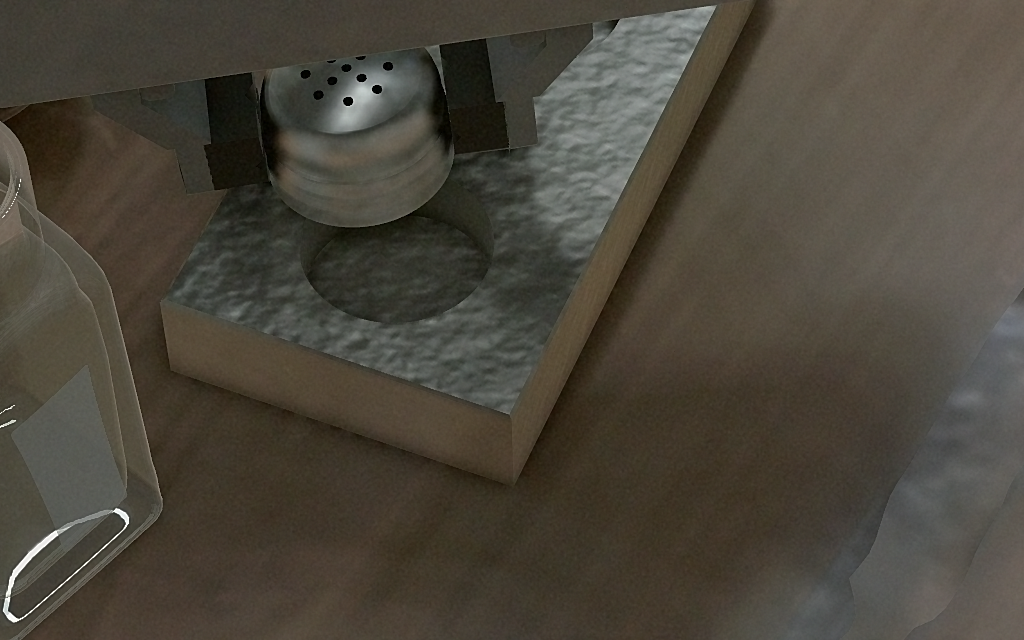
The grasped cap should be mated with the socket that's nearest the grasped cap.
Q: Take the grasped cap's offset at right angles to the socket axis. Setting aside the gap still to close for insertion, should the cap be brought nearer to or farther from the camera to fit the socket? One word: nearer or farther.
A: nearer
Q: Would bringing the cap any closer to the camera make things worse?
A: No
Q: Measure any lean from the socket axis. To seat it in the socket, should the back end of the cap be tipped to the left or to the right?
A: right
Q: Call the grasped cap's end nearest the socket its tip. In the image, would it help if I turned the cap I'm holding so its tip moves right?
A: No
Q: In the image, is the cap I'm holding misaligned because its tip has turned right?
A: Yes
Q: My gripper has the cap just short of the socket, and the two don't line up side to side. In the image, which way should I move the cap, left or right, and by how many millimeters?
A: Right, 5 mm
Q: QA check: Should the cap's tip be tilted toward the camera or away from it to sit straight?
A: The tip should be tilted 2.5° away from the camera.
